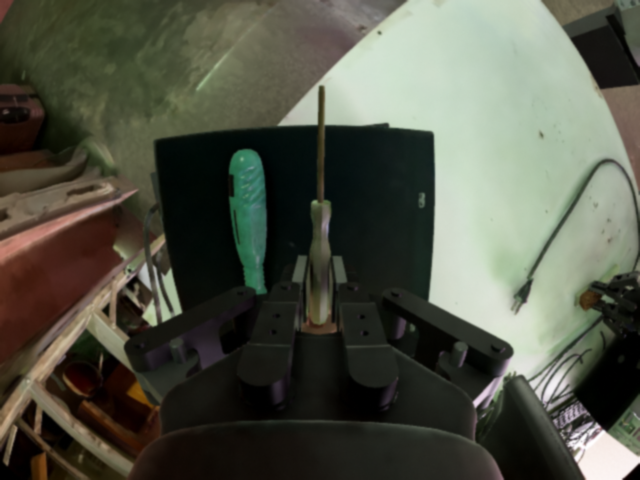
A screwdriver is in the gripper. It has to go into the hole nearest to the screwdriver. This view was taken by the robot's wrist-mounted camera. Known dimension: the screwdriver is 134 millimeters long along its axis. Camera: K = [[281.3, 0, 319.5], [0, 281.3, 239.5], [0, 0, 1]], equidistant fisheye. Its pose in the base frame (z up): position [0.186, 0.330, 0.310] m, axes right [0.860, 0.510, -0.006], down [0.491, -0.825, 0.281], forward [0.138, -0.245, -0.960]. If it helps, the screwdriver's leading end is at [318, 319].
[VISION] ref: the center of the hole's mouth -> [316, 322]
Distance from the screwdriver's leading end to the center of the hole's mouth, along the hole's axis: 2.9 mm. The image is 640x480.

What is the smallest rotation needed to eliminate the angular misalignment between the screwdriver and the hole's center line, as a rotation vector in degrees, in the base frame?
[-7, -4, 1]

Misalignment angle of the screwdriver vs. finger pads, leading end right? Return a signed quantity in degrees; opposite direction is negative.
0

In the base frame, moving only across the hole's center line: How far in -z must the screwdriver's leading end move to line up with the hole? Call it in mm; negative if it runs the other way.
0.3

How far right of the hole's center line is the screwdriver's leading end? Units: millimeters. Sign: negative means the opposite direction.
1.6

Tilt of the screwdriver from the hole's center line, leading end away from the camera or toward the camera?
Away

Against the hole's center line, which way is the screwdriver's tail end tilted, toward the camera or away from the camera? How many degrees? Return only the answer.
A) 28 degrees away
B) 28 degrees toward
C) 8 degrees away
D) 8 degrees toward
D

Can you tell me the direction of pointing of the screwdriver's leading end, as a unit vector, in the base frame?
[0.50, -0.86, -0.14]

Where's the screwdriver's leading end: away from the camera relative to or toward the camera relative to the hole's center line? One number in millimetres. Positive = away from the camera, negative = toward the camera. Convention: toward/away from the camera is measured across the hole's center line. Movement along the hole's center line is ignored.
-0.4

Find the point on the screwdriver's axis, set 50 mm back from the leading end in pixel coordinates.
[319, 248]

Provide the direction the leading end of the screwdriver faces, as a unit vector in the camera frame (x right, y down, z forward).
[-0.01, 0.91, 0.41]

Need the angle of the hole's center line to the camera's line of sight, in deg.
57 degrees

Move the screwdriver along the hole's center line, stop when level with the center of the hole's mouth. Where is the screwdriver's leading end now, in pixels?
[318, 322]
